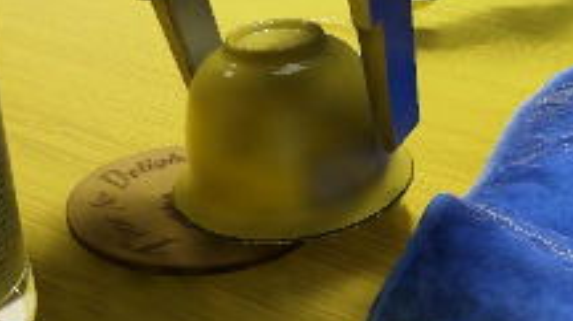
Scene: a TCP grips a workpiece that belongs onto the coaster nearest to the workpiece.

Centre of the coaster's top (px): [201, 195]
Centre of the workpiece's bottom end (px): [294, 175]
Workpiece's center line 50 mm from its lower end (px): [276, 50]
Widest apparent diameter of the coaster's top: 261 px
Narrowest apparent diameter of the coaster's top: 122 px
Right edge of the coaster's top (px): [326, 195]
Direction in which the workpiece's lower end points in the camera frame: [0.06, 0.86, 0.51]
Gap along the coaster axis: 10 mm
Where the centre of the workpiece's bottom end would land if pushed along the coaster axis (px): [294, 198]
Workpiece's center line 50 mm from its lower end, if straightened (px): [299, 48]
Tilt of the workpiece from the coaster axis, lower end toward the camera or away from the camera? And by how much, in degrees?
Away, 2°
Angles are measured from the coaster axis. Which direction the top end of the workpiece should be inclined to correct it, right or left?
It should be inclined to the right.
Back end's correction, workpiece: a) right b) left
a
